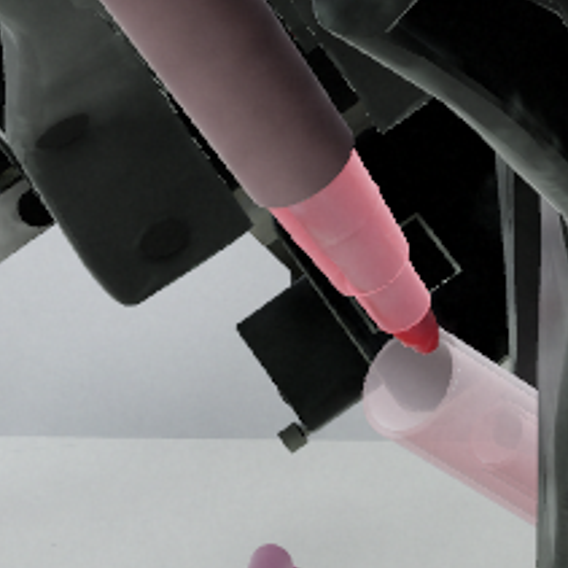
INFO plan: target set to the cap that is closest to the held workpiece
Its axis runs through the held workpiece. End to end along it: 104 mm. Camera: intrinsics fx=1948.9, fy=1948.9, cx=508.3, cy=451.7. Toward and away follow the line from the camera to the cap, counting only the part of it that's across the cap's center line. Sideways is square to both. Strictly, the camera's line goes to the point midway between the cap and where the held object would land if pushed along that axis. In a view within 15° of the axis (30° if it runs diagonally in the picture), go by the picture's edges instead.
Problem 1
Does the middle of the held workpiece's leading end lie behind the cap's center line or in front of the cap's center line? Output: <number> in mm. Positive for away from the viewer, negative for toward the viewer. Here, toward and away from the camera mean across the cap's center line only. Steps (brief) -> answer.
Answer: Leading end at [432, 348], cap at [409, 380]
Gap along the axis ≈ 0.8 mm
Pushed straight in, it lands at [437, 351]
Its miss has a component of 7.6 px toward the viewer
Scale that way ≈ 6.87 px/mm
Offset = 7.6 / 6.87 = 1.1 mm
Final answer: -1.1

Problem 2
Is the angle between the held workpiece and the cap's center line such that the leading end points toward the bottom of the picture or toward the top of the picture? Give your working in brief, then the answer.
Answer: Leading end at [432, 348]
30 mm back along its center line: [282, 136]
If it were straight, that would be at [235, 219]
The difference has a component of 97.1 px toward the top of the picture
At about 10.94 px/mm, that's 97.1 / 10.94 = 8.9 mm
Its rear end leans asin(8.9 / 30) = 17° that way, so its leading end points toward the bottom of the picture
Final answer: Down

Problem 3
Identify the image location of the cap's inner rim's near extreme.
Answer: [441, 401]

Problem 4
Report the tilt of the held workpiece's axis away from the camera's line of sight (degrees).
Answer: 53°

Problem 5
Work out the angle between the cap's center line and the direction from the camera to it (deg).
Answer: 45°

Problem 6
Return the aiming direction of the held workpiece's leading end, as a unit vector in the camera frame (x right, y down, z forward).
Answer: [0.44, 0.62, 0.66]

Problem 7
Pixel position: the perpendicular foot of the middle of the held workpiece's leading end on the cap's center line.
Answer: [405, 377]

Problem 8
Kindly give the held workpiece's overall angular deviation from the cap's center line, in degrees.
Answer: 18°
